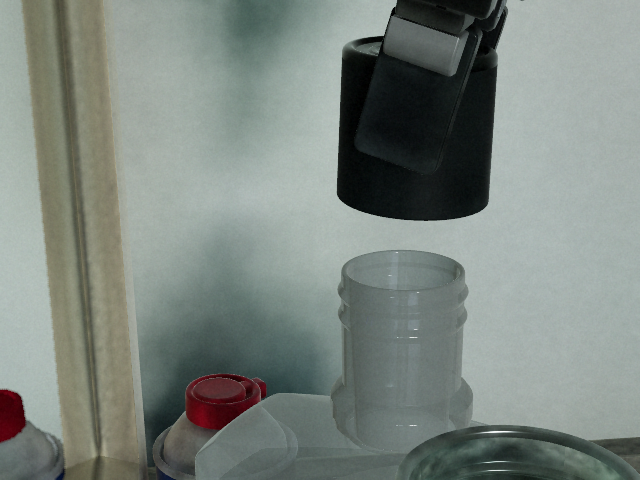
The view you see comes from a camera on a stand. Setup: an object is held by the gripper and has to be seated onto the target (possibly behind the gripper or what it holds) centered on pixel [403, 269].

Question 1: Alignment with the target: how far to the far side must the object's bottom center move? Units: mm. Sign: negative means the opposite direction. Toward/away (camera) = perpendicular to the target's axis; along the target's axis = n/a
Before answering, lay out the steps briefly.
Bottom at (412, 197), target at (403, 269)
Gap along the axis ≈ 21.0 mm
Pushed straight on, it lands at (411, 270)
Its miss has a component of 1.4 px to the near side
Scale that way ≈ 1.22 px/mm
Offset = 1.4 / 1.22 = 1.1 mm
=> 1.1

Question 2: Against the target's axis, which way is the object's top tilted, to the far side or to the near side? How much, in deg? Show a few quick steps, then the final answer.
If it were straight, the object would be seen about 74° from end-on
It's seen about 73° from end-on
Its top leans 74 - 73 = 1° to the near side, so its bottom points to the far side
=> 1° to the near side
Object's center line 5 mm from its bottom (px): (413, 179)
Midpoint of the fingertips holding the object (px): (413, 145)
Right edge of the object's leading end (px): (489, 201)
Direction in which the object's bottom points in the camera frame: [-0.03, 0.94, 0.33]
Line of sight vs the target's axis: 70°
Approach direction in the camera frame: [0.01, 0.95, 0.31]
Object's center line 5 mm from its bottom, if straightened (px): (412, 179)
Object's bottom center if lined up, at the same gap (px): (403, 196)
